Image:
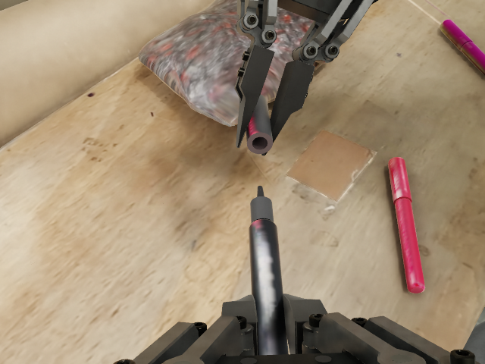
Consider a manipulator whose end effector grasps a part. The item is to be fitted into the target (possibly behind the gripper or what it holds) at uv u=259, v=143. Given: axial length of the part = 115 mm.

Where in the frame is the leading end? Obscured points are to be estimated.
[259, 187]
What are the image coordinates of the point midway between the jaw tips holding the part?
[267, 297]
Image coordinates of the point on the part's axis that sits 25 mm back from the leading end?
[262, 222]
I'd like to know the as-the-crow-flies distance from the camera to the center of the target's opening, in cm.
29.7 cm
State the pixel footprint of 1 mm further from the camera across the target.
1.4
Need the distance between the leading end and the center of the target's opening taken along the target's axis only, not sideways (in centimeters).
3.18 cm
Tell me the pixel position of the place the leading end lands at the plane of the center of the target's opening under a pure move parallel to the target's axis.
[256, 153]
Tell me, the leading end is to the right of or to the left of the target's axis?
left
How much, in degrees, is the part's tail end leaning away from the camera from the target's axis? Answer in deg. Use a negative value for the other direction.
7
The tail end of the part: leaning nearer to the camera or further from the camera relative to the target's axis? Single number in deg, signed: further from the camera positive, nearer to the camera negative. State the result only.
7
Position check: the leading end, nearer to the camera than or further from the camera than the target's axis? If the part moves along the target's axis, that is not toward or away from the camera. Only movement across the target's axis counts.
further
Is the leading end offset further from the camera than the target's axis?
yes
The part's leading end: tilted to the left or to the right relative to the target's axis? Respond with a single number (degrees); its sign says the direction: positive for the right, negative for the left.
1
